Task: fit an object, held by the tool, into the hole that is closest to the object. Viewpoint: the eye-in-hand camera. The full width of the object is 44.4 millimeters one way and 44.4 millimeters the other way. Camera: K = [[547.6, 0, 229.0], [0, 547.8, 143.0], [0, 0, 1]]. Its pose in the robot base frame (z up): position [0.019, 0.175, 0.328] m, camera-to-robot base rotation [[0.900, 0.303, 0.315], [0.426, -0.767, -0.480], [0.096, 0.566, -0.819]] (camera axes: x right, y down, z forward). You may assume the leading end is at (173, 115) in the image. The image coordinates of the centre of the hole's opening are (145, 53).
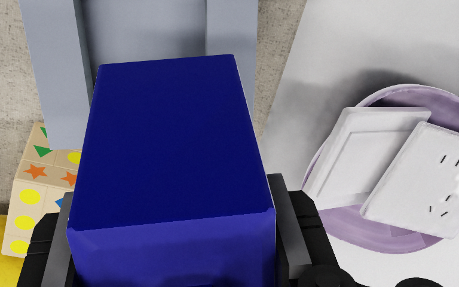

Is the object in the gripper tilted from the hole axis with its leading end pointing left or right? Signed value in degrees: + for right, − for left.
-1

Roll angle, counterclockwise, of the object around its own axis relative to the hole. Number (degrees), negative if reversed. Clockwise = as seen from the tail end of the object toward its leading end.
+3

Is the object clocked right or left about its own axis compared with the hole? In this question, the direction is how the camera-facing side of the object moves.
left

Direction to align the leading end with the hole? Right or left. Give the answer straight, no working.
left

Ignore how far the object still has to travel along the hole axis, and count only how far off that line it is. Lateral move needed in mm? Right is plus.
-11 mm

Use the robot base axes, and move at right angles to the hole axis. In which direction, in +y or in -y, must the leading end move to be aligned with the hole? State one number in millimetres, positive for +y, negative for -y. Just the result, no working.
+2

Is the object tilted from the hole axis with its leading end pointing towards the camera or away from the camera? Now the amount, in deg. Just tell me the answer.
0 degrees

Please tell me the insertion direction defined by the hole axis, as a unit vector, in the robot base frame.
[0.00, 0.00, -1.00]

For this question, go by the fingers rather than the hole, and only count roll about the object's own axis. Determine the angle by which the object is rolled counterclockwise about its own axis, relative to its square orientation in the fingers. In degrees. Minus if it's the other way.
+1

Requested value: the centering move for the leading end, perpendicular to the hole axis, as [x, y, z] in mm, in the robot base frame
[-12.1, 1.8, 0.0]

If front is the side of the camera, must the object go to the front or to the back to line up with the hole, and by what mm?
To the front, 6 mm.

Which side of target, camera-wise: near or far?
Far.

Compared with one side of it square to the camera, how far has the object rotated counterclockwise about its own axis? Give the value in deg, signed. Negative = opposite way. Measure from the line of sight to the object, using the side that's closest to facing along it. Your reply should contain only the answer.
+3

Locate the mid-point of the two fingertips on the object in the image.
(178, 219)

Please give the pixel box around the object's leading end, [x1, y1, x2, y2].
[97, 52, 238, 172]

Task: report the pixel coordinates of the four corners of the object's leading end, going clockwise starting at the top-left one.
(97, 63), (234, 52), (238, 161), (118, 172)

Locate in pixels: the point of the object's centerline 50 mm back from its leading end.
(177, 211)

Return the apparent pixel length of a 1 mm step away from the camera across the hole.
2.3

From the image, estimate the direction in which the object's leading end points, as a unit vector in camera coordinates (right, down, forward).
[-0.11, -0.56, 0.82]

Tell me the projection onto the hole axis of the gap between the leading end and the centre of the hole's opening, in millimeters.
37 mm

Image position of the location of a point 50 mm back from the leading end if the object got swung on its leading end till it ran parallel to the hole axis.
(175, 212)

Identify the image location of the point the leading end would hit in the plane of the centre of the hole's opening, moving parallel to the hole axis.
(172, 68)

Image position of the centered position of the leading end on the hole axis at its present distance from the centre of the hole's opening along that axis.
(141, 100)
